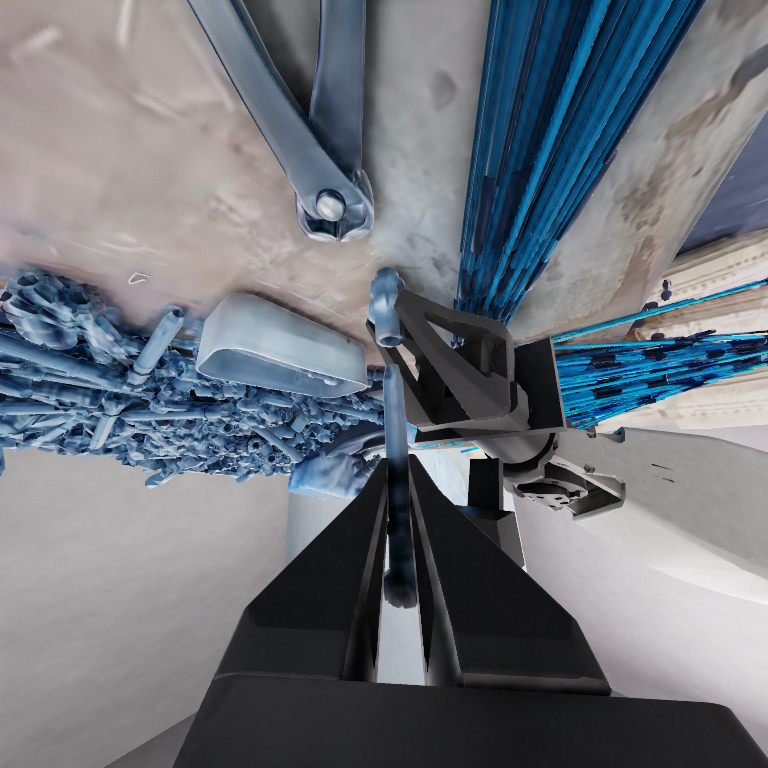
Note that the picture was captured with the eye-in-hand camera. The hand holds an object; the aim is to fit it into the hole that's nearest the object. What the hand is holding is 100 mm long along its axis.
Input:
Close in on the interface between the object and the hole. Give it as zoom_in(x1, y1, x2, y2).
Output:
zoom_in(340, 320, 460, 440)
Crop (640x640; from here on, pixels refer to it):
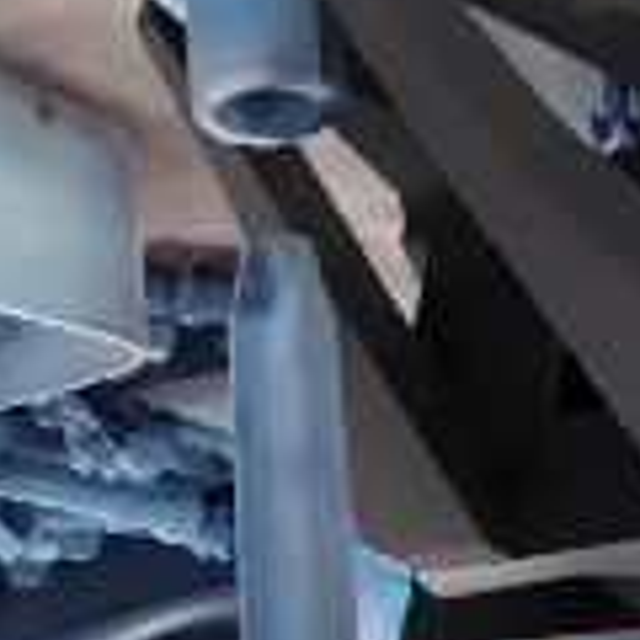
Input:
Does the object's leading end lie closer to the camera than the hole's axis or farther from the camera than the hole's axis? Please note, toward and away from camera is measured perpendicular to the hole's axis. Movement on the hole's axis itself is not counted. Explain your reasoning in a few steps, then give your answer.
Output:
Leading end at (276, 245), hole at (268, 113)
Gap along the axis ≈ 13.2 mm
Pushed straight in, it lands at (268, 124)
Its miss has a component of 11.0 px farther from the camera
Scale that way ≈ 4.63 px/mm
Offset = 11.0 / 4.63 = 2.4 mm
Answer: farther
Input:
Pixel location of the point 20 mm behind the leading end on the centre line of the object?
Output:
(288, 445)
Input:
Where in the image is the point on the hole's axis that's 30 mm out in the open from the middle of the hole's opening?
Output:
(286, 405)
